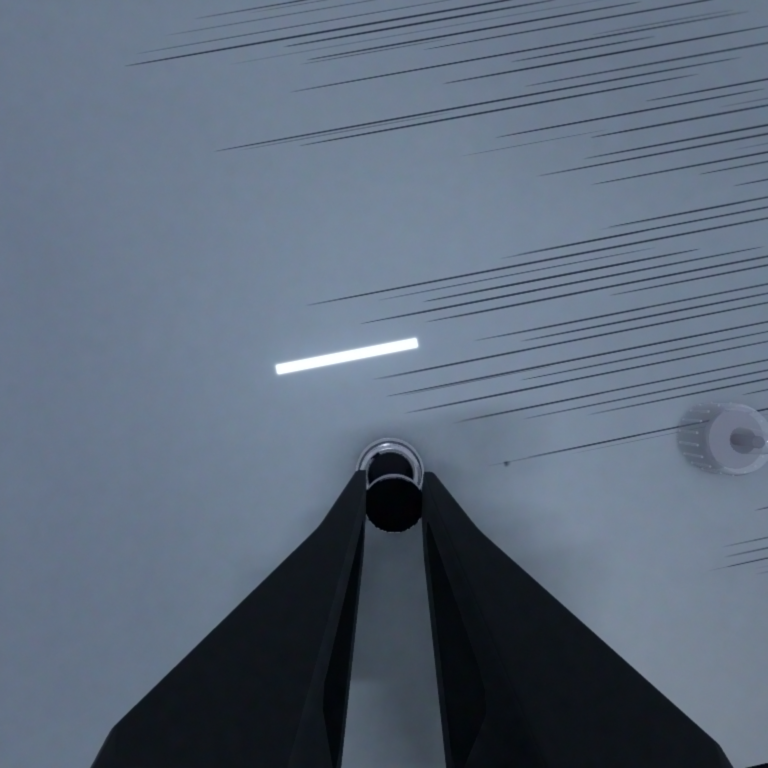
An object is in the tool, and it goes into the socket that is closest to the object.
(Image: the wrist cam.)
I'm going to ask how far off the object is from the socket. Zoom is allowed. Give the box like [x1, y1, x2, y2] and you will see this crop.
[320, 420, 450, 550]
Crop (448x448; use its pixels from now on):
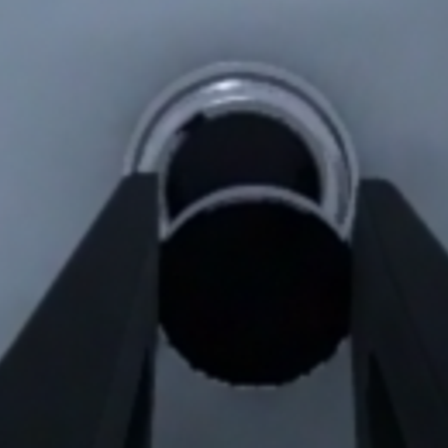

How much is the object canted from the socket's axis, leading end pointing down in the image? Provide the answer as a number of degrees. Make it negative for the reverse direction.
-11

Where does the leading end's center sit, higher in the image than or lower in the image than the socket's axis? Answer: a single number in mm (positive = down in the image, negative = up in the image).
1.9

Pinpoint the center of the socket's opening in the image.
(242, 193)

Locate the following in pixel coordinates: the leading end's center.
(254, 278)

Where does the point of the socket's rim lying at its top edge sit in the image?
(242, 99)

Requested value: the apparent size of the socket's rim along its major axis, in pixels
188 px

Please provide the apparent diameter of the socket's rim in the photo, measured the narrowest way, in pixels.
184 px

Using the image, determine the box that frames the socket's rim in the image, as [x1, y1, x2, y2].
[148, 101, 334, 288]

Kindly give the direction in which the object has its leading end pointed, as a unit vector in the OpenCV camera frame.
[0.01, -0.16, 0.99]

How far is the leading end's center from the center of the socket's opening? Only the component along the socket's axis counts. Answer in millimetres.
Hard to tell when looking along the axis: probably 13 to 28 mm. A look from the side would help.

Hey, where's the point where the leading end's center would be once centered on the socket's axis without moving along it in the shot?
(250, 258)
